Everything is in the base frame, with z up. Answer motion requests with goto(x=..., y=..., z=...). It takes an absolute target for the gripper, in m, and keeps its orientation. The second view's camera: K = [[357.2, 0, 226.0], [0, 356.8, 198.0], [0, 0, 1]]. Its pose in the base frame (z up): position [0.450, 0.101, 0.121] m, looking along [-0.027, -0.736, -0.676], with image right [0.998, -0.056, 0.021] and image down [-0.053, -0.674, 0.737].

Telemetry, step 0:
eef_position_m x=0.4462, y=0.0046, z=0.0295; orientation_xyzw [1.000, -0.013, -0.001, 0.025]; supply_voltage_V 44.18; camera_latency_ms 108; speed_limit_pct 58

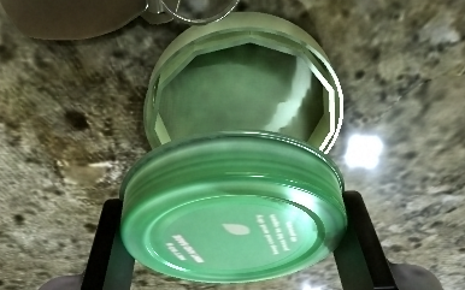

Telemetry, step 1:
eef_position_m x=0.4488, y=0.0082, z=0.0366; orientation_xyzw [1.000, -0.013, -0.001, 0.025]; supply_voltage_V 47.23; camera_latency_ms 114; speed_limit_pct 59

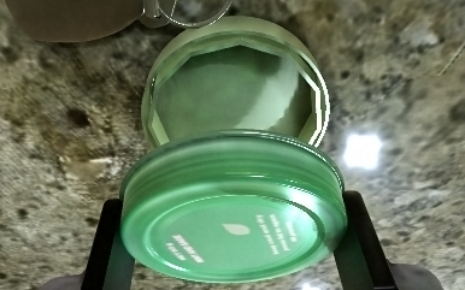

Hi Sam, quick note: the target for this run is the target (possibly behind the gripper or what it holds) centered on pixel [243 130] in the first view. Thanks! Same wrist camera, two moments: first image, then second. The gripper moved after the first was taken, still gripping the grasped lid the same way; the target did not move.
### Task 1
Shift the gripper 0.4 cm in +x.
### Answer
goto(x=0.4528, y=0.0082, z=0.0366)
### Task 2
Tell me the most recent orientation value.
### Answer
[1.000, -0.013, -0.001, 0.025]
